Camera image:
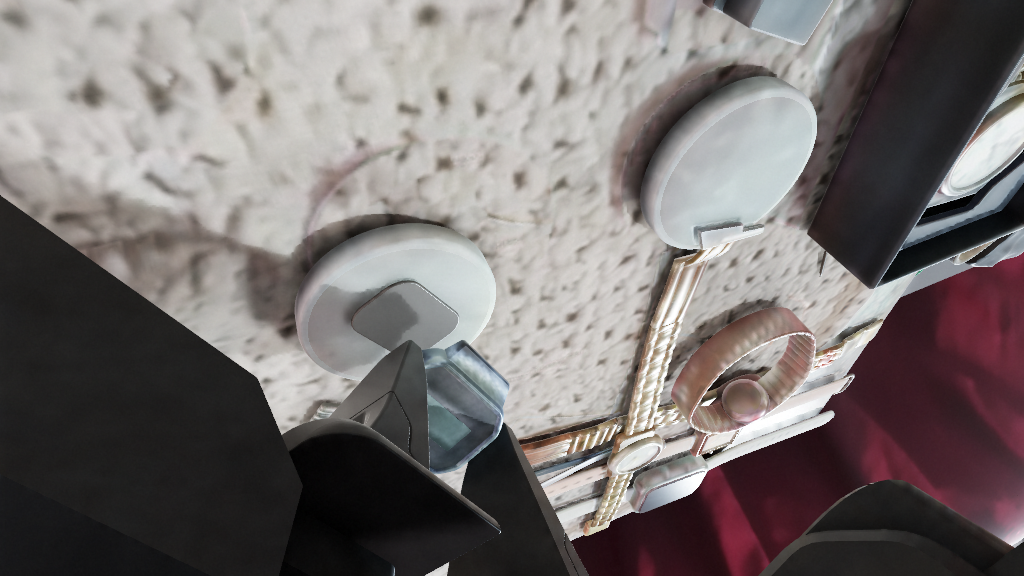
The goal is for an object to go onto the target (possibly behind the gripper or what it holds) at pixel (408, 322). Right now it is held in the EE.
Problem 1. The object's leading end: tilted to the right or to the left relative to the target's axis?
right

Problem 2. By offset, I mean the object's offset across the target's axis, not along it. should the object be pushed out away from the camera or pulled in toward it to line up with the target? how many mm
pulled in toward the camera, 11.9 mm

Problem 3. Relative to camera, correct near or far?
Near

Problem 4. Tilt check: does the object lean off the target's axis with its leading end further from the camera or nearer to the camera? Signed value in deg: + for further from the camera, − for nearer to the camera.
22

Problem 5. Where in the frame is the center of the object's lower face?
(434, 404)

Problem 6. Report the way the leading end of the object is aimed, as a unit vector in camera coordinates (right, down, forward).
[-0.28, -0.39, 0.88]

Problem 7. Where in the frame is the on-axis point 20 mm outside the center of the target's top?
(427, 377)

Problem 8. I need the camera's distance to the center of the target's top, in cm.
16.1 cm

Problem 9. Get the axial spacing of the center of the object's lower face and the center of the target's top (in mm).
20.9 mm

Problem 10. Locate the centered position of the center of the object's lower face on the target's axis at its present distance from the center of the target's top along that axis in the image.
(427, 380)

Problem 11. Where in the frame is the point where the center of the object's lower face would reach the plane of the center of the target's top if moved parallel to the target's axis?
(415, 348)
